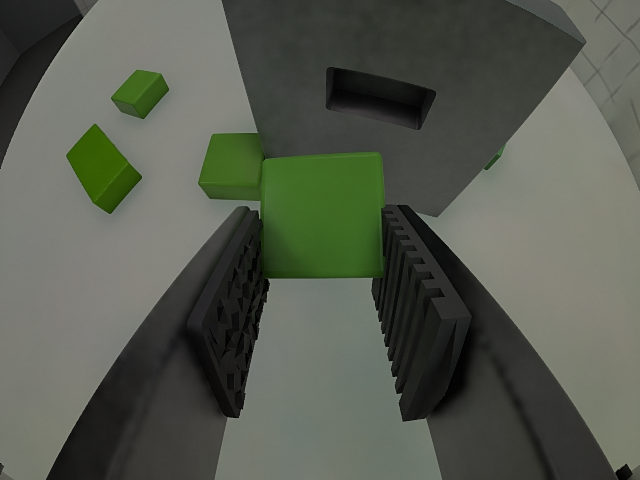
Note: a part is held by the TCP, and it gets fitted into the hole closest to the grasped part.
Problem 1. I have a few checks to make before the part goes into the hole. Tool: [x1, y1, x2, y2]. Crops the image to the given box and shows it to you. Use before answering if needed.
[140, 0, 510, 370]
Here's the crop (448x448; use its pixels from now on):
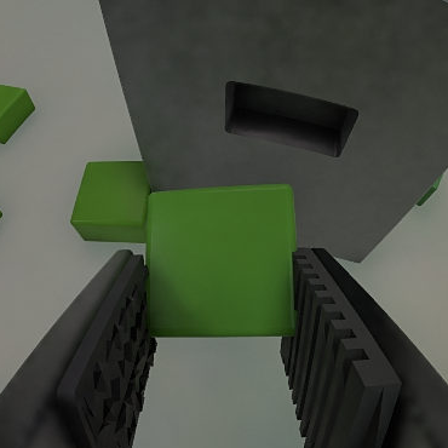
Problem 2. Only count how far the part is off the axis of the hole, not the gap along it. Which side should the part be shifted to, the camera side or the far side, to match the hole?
The camera side, 6.9 mm.
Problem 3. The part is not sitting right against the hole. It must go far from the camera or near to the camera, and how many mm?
Near to the camera, by 6.9 mm.
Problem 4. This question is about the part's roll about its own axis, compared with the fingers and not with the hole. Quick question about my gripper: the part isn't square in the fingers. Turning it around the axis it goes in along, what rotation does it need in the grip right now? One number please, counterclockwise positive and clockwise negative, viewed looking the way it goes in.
-8°
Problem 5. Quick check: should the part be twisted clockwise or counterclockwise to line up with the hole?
clockwise
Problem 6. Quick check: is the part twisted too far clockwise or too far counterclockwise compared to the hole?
counterclockwise
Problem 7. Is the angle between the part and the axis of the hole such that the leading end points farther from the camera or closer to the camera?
closer
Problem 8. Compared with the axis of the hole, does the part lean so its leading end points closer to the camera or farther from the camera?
closer
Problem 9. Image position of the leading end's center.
(223, 200)
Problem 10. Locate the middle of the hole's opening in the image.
(287, 120)
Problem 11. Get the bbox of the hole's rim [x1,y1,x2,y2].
[224, 80, 360, 158]
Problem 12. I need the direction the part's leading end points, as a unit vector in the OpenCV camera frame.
[-0.01, -0.99, 0.11]
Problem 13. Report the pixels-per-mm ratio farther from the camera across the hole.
3.0
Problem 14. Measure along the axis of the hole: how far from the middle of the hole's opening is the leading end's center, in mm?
21.7 mm
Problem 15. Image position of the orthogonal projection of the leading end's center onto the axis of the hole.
(273, 193)
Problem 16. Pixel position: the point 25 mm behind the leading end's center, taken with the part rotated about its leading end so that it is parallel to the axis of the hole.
(192, 310)
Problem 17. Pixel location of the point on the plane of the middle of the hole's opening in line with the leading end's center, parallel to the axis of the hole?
(243, 129)
